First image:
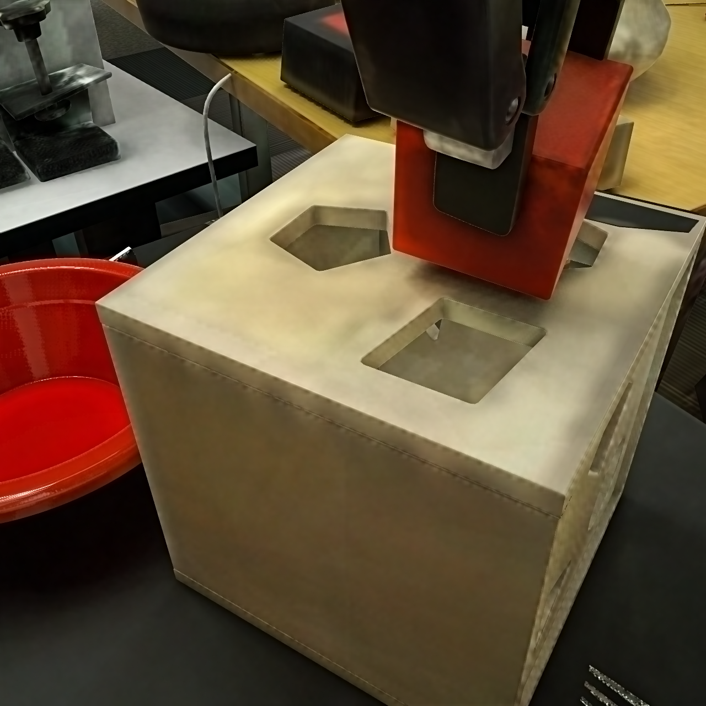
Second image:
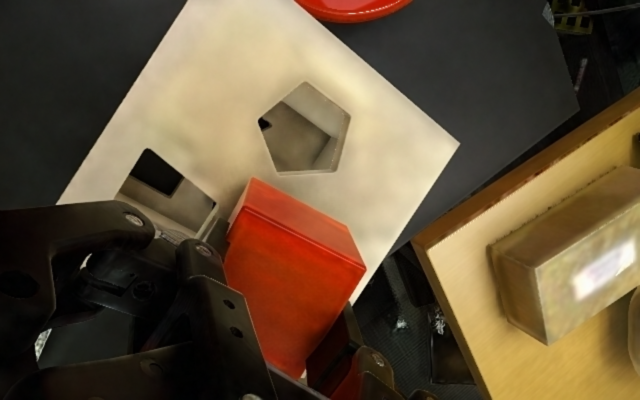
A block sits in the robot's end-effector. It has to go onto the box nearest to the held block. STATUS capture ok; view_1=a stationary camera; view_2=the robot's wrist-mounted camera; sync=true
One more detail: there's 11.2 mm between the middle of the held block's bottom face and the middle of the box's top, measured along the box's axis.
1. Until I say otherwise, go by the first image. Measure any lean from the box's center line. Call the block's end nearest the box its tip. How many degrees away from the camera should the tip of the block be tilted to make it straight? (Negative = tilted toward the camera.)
-15°

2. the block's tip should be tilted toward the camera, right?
yes

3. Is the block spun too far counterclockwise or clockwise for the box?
Counterclockwise

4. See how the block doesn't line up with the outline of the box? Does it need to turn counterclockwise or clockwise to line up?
clockwise

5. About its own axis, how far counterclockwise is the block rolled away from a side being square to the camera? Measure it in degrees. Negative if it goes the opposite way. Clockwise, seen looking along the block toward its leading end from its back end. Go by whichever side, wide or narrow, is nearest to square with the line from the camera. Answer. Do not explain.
-12

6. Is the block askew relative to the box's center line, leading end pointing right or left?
Left

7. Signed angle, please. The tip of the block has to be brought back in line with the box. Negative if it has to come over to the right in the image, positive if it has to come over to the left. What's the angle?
-2°
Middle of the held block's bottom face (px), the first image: (494, 223)
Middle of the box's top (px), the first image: (421, 256)
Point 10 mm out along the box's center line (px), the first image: (422, 227)
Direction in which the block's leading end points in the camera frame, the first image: [0.02, 0.58, 0.81]
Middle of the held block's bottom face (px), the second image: (274, 249)
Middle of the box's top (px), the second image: (271, 194)
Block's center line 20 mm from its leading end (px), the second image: (273, 267)
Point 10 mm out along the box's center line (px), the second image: (277, 199)
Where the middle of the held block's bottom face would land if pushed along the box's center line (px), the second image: (268, 240)
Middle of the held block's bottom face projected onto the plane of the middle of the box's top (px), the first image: (490, 255)

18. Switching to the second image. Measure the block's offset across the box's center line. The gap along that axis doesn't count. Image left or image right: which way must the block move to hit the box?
Image right

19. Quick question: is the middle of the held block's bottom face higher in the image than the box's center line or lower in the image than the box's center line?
Lower
